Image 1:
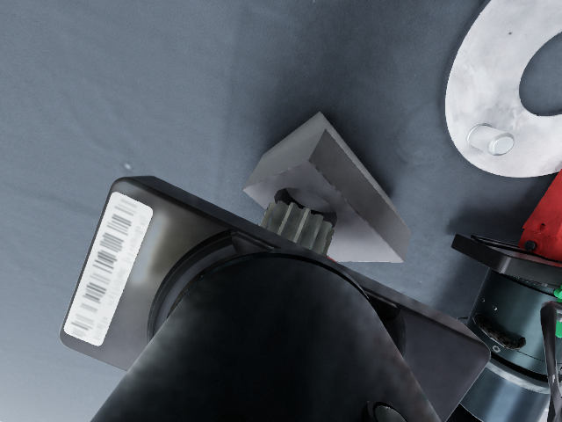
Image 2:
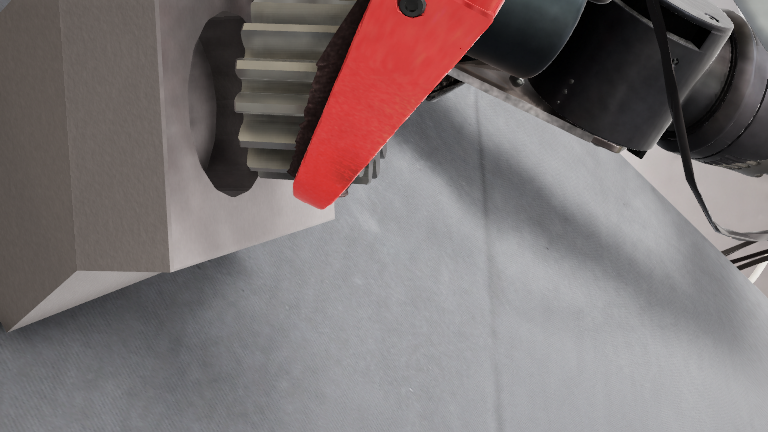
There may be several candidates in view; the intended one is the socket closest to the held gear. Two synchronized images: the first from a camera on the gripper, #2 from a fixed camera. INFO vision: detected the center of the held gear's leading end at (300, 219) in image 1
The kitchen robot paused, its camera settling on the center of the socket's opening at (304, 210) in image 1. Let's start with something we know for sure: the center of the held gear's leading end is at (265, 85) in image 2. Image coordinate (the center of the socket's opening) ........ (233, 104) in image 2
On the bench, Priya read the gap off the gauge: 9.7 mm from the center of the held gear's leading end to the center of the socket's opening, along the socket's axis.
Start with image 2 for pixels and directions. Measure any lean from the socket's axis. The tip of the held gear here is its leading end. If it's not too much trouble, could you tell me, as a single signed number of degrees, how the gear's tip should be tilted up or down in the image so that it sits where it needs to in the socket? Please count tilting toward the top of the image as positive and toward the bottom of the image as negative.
-4°
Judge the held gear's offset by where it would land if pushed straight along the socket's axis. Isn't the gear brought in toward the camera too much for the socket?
Yes
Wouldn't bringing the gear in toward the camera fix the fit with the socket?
No
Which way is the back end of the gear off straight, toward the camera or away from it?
Away from the camera, by 7°.
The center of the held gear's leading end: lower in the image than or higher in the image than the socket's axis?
higher
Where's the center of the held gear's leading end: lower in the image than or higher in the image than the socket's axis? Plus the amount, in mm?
higher, 4.2 mm
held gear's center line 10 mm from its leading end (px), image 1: (294, 234)
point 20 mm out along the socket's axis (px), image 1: (292, 236)
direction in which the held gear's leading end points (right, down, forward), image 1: [0.38, -0.85, 0.35]
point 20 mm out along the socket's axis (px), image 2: (312, 101)
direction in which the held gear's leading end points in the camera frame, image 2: [-0.98, -0.06, 0.21]
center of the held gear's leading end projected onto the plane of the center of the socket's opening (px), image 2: (226, 86)
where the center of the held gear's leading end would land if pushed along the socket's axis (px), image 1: (306, 206)
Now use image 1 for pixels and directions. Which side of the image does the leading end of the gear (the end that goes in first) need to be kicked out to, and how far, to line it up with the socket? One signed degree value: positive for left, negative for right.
-3°
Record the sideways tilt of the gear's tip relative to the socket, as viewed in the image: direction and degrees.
Left, 3°
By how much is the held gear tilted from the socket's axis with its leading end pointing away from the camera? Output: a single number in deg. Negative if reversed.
-7
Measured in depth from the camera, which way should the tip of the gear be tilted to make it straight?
Away from the camera
